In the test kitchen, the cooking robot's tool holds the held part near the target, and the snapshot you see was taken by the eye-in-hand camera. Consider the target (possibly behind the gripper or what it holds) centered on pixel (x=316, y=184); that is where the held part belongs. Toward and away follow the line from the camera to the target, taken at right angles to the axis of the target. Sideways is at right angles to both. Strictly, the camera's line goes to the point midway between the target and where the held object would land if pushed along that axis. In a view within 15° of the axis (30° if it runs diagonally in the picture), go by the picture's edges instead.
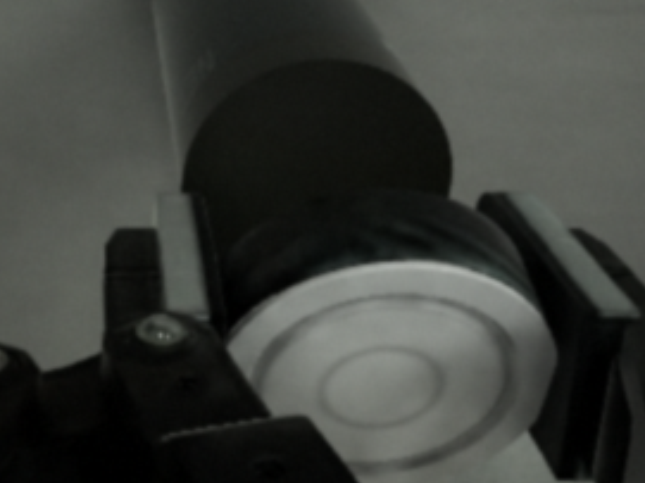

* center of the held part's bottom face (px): (361, 310)
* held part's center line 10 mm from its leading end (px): (376, 371)
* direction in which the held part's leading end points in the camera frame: [0.02, -0.61, 0.79]
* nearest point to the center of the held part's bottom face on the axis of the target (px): (359, 299)
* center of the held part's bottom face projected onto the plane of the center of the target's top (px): (317, 194)
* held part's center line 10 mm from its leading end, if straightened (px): (378, 357)
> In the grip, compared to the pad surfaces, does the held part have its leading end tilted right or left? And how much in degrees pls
0°
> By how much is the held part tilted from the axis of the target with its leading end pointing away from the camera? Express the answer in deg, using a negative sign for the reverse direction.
-11
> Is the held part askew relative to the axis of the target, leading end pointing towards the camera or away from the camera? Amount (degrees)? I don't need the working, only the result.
towards, 11°
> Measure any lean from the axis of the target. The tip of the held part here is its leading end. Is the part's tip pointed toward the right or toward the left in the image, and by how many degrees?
Toward the right, 5°
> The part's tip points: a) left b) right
b
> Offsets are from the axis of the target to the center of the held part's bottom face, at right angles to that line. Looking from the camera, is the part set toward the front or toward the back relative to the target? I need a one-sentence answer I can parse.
It is set toward the back.
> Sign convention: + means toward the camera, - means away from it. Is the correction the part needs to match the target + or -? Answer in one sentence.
The correction is +.
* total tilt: 12°
